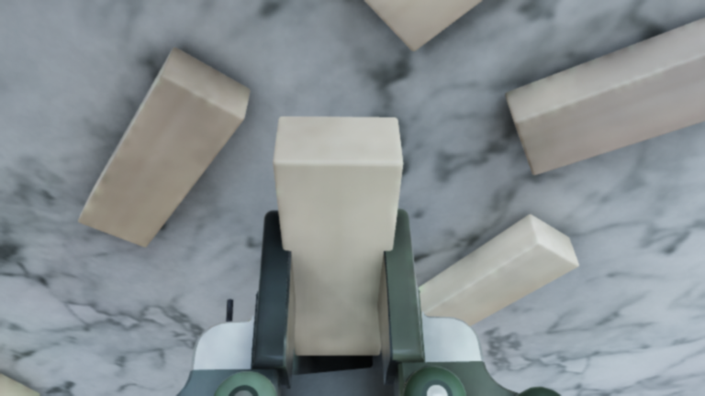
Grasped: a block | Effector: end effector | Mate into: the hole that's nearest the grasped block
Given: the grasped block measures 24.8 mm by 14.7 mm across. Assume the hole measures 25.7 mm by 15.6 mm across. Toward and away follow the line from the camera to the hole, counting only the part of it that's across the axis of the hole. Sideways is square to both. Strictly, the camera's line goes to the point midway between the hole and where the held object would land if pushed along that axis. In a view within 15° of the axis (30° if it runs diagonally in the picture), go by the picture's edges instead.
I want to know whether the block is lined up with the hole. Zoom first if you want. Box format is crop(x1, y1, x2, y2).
crop(80, 56, 420, 396)
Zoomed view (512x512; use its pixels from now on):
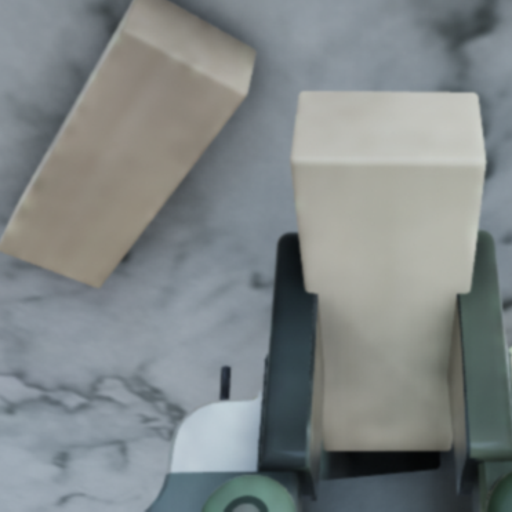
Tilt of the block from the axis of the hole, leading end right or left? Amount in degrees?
Left, 13 degrees
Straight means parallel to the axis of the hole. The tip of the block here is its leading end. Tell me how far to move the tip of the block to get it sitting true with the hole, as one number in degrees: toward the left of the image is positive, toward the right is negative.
-13°
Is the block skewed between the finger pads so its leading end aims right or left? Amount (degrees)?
0 degrees
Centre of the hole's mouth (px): (378, 439)
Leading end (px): (387, 418)
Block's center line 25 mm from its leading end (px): (387, 346)
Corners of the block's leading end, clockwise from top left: (327, 386), (447, 386), (451, 452), (322, 453)
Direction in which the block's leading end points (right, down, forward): [-0.02, 0.70, 0.72]
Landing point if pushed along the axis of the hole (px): (395, 434)
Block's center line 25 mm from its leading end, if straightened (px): (353, 351)
